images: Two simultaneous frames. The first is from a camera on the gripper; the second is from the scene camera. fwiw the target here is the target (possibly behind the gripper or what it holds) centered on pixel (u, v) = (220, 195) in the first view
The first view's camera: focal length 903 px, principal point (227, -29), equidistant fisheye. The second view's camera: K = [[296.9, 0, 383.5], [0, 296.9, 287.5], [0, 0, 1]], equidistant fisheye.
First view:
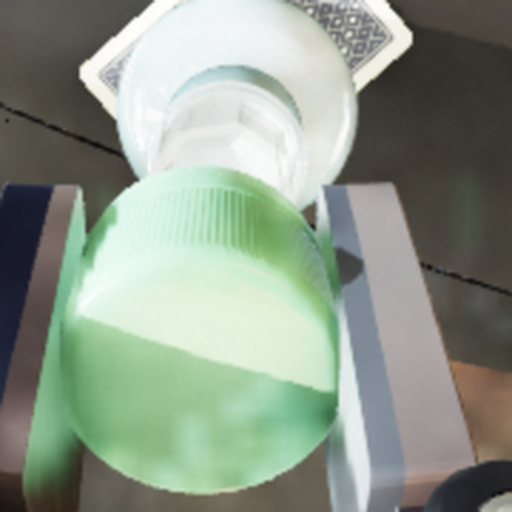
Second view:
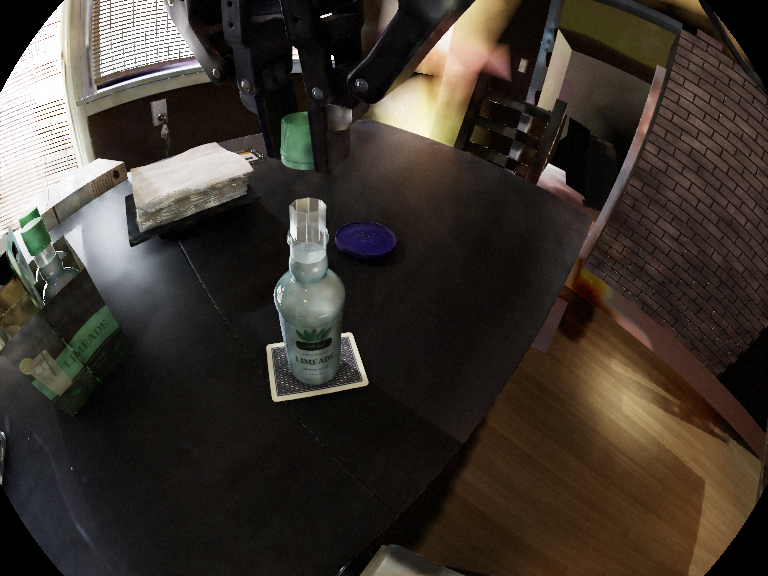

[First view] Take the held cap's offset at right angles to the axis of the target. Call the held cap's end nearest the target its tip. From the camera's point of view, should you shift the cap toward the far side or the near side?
The near side
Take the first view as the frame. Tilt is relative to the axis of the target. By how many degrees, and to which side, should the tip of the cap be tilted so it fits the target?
4° to the right
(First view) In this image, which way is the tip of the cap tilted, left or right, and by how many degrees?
Left, 4 degrees
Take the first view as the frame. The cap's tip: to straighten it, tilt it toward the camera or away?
Away, by 4°.
